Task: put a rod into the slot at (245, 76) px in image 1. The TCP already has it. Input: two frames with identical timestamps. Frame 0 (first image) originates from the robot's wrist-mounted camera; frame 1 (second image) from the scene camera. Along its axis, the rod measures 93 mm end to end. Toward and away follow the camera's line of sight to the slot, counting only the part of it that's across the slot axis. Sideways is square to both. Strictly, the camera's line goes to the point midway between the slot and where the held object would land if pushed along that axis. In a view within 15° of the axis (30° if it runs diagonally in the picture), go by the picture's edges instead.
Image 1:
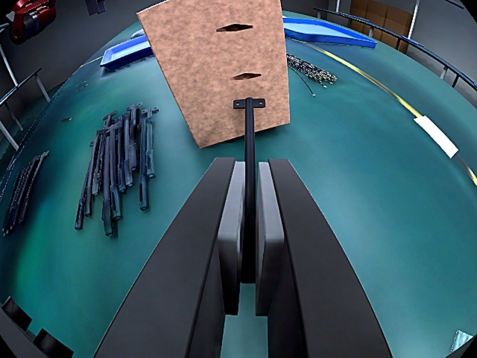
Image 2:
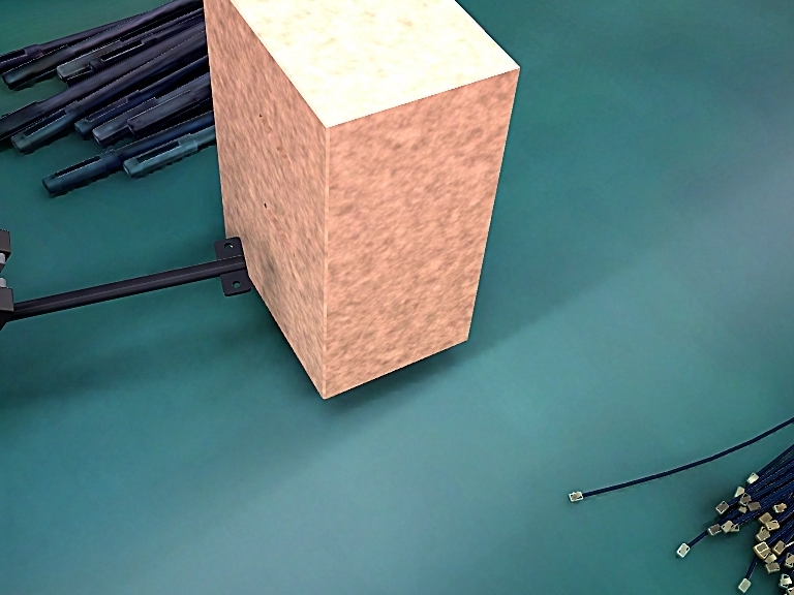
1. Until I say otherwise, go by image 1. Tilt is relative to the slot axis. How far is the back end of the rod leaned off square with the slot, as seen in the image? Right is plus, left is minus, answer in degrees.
-15°

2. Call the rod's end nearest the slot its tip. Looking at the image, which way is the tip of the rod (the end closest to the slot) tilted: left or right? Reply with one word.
right

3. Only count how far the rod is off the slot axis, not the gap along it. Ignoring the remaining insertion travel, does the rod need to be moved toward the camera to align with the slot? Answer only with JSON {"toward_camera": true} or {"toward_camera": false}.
{"toward_camera": true}
